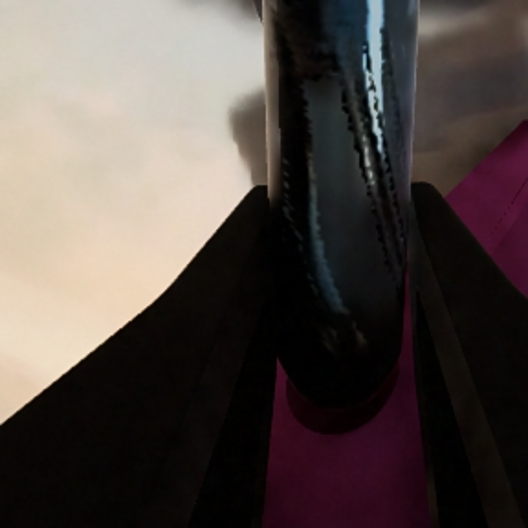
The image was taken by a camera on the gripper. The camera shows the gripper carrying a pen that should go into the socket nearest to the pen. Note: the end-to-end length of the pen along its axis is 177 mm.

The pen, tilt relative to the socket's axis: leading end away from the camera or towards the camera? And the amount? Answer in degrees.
3 degrees towards
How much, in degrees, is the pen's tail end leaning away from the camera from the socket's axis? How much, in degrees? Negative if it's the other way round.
3
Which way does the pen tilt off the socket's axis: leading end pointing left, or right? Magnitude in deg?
16 degrees left
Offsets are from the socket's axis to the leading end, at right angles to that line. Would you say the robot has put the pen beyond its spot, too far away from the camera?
No
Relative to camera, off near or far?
Near
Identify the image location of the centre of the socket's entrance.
[339, 382]
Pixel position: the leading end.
[336, 374]
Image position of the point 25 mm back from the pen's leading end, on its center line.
[335, 217]
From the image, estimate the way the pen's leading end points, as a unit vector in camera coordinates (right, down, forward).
[0.01, 0.95, 0.32]
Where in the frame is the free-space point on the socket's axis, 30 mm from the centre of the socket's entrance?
[285, 236]
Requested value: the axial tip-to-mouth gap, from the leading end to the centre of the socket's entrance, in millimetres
13.5
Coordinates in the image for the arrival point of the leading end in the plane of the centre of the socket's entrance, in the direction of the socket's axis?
[361, 440]
